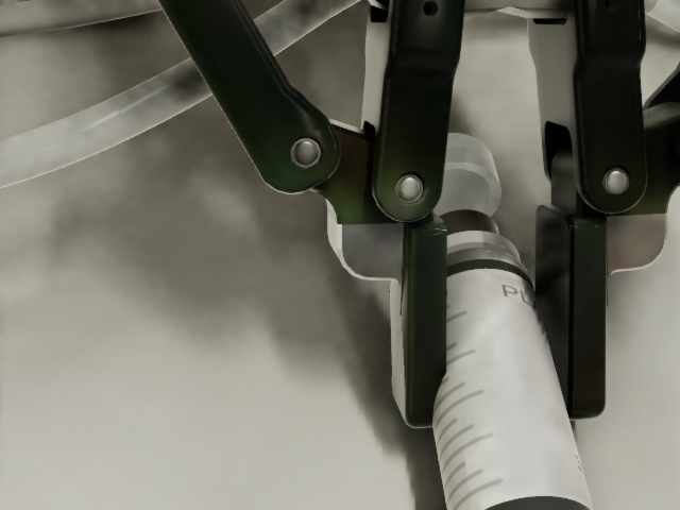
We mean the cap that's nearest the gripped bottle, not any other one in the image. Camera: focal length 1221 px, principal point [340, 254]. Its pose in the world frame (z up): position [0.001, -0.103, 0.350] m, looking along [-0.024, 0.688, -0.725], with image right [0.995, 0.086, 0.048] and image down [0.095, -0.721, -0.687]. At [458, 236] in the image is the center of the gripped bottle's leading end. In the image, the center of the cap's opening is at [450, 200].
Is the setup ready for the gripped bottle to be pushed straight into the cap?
Yes. It's lined up and straight, so guide it straight in.
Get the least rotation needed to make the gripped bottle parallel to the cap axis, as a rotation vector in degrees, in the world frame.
[0, 0, 0]
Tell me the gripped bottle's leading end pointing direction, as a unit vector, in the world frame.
[-0.17, 0.98, -0.01]
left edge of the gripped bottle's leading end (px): [419, 245]
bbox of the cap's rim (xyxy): [408, 169, 492, 229]
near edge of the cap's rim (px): [443, 170]
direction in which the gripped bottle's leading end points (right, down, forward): [-0.09, -0.72, 0.69]
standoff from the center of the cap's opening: 11 mm
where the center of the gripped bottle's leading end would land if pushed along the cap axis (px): [450, 200]
